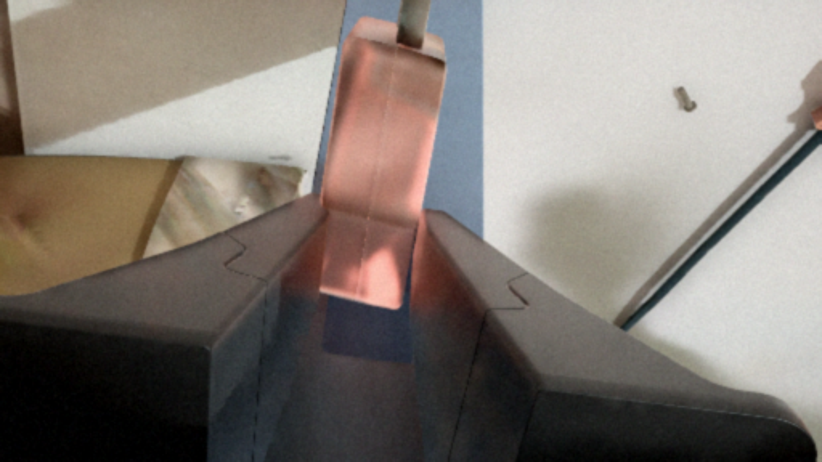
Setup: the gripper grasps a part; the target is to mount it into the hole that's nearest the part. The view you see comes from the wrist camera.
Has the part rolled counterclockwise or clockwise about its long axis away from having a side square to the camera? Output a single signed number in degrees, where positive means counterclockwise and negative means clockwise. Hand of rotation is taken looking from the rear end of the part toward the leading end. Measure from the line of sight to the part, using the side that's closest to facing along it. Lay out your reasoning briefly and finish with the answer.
Across its leading end, its midline runs from [317, 274] to [402, 289]
Square to the camera, that would run from [317, 274] to [402, 289]
So it's rolled about 0°
=> 0

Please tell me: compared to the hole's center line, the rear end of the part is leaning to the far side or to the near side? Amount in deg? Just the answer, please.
Far side, 28 deg

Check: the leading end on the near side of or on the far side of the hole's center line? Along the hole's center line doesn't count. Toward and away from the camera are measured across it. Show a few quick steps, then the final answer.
Leading end at [360, 281], hole at [383, 281]
Gap along the axis ≈ 4.8 mm
Pushed straight in, it lands at [356, 298]
Its miss has a component of 22.3 px to the near side
Scale that way ≈ 4.25 px/mm
Offset = 22.3 / 4.25 = 5.2 mm
=> Near side

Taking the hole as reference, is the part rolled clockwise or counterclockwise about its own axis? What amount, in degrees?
Clockwise, 3 deg

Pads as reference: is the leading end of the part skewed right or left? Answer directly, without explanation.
Left

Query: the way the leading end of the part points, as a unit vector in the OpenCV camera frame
[-0.18, 0.93, 0.32]

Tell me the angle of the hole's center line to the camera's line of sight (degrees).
40 deg

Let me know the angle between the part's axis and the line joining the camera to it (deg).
67 deg

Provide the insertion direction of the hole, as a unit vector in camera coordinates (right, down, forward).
[-0.17, 0.67, 0.73]

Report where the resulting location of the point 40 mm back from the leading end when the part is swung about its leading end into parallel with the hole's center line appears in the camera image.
[396, 109]

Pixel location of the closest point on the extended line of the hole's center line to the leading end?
[387, 264]

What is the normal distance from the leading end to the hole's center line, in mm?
6.7 mm
